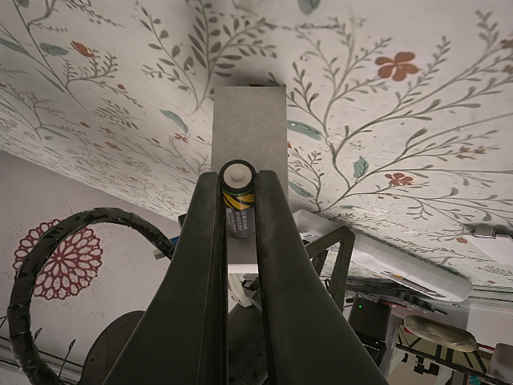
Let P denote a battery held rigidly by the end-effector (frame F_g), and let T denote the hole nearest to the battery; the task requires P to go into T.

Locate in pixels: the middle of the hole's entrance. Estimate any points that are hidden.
[240, 219]
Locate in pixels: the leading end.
[243, 225]
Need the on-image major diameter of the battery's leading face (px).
27
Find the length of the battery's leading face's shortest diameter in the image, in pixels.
26
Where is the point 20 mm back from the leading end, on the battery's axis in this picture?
[241, 206]
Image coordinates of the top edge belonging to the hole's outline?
[240, 199]
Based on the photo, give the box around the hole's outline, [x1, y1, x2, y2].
[220, 199, 260, 239]
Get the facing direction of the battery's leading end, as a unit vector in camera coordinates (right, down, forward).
[0.00, 0.39, 0.92]
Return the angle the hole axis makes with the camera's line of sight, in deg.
13
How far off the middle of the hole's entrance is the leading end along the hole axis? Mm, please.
Unclear from nearly end-on: about 0 to 12 mm. A look from the side would help.
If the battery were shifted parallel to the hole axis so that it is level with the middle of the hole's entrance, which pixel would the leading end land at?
[243, 225]
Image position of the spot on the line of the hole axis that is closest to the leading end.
[240, 218]
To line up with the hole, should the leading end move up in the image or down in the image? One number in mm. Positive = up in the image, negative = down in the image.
2.7
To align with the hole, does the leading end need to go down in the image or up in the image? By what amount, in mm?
2.7 mm up
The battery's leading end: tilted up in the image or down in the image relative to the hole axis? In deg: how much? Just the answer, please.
6° down
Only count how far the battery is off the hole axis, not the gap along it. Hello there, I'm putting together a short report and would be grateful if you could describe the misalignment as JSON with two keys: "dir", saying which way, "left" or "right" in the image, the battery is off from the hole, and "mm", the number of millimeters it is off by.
{"dir": "right", "mm": 1.3}
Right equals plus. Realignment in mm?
-1.3 mm
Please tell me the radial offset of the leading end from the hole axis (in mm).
3.0
